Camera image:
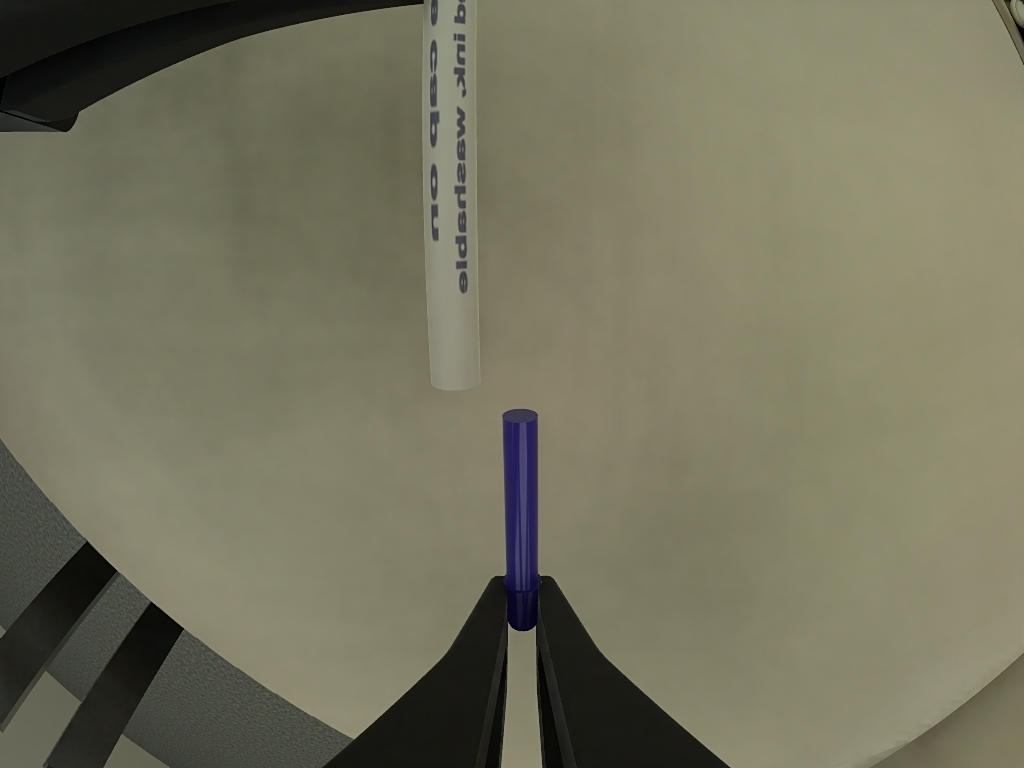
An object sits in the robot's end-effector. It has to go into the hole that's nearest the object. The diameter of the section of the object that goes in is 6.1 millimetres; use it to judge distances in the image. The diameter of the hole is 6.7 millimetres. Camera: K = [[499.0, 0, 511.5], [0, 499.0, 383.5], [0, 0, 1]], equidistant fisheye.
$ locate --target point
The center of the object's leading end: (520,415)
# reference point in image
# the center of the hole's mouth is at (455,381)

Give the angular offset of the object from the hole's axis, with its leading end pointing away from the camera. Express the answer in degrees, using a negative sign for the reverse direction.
1

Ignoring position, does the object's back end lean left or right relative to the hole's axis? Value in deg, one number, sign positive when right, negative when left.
1

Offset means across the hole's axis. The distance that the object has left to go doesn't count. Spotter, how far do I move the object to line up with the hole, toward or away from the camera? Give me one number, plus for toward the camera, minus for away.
-1.7 mm

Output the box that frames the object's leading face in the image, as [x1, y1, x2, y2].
[502, 408, 538, 422]

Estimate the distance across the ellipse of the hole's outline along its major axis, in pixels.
41 px

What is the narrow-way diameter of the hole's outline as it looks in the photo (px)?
14 px

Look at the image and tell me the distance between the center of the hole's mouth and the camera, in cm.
8.3 cm

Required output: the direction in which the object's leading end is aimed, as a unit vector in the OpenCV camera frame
[-0.02, -0.94, -0.34]

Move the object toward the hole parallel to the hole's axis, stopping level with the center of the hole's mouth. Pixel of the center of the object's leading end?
(520,383)

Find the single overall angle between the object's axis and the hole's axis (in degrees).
1°
